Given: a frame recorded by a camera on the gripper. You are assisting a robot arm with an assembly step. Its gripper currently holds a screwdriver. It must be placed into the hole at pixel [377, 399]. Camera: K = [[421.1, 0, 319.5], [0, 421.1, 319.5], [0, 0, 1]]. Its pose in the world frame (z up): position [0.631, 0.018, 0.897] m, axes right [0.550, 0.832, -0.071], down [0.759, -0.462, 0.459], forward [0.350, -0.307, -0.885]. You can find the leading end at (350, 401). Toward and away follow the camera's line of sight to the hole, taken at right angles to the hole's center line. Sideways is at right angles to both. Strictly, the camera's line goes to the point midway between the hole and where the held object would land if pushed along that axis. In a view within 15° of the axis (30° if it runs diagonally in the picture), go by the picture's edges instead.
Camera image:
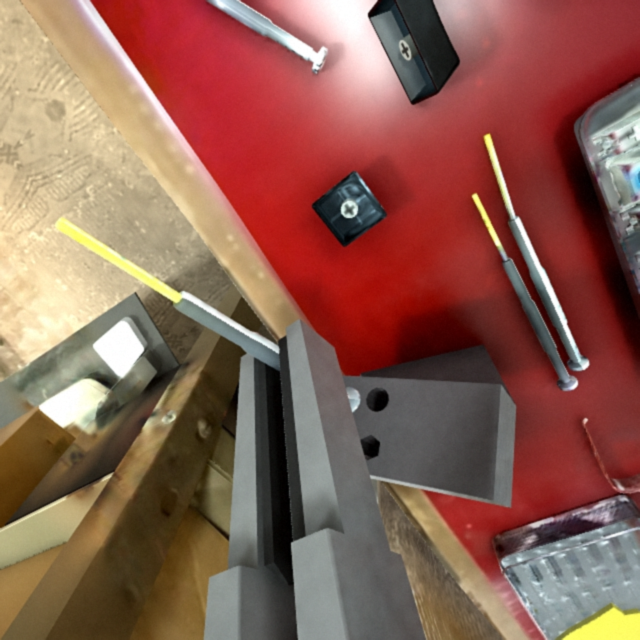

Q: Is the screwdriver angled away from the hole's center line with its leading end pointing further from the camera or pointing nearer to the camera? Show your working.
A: If it were straight, the screwdriver would be seen about 33° from end-on
It's seen about 38° from end-on
Its back end leans 38 - 33 = 5° further from the camera, so its leading end points nearer to the camera
So: nearer

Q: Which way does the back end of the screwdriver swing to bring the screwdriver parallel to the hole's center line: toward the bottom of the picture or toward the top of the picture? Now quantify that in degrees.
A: down, 1°

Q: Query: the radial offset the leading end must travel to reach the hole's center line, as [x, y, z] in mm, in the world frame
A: [-3.0, 1.1, -5.1]

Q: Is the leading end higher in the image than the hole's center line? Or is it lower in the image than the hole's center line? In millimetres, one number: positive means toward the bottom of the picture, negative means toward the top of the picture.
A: 4.5

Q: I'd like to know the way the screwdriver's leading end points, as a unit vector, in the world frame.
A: [0.90, 0.07, -0.43]

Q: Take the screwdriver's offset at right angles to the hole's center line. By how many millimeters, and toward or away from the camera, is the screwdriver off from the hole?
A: 4.0 mm toward the camera.

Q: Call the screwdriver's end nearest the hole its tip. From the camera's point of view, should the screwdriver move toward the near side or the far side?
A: Toward the far side.

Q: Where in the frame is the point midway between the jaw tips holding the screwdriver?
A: (288, 355)

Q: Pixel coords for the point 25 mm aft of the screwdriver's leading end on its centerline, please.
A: (293, 366)

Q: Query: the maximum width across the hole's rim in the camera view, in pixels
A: 25 px

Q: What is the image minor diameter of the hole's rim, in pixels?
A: 22 px

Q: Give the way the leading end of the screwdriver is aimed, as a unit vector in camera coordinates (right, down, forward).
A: [0.58, 0.45, 0.67]

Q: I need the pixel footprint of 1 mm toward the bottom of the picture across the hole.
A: 3.2

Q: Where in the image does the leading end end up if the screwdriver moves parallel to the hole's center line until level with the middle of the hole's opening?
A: (379, 418)

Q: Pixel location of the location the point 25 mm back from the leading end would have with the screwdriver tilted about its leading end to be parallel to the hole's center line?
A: (298, 372)

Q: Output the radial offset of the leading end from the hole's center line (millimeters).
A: 6.0 mm

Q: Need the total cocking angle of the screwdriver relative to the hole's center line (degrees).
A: 6°
